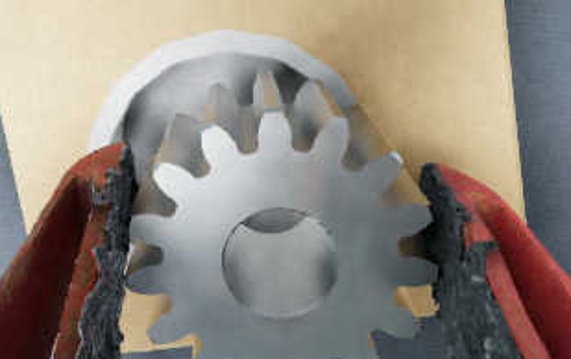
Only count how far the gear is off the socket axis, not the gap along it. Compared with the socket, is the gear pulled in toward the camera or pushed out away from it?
Pushed out
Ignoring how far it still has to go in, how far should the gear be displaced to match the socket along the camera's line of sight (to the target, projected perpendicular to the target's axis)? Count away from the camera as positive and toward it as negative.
-2 mm
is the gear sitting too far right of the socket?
yes
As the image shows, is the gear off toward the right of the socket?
Yes
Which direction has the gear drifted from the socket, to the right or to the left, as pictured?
It has drifted to the right.
